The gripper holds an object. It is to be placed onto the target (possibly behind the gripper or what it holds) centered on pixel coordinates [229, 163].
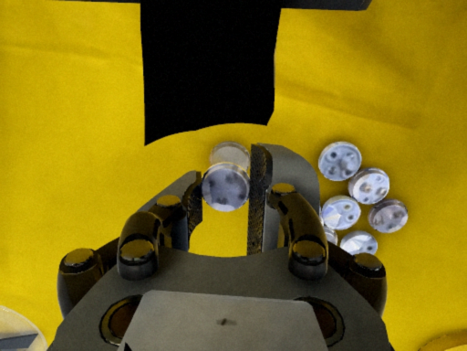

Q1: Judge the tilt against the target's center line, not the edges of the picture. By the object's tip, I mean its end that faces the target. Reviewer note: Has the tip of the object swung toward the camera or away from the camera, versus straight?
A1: The tip has swung 9° away from the camera.
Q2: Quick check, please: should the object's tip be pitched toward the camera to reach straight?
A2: Yes
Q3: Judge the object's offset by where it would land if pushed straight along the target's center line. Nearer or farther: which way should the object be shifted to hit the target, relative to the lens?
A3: Farther
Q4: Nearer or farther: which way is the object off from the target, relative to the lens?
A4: Nearer
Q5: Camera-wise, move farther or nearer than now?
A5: Farther
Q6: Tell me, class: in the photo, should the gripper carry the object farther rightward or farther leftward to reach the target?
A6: It should carry it farther rightward.
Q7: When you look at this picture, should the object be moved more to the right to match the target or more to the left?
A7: right
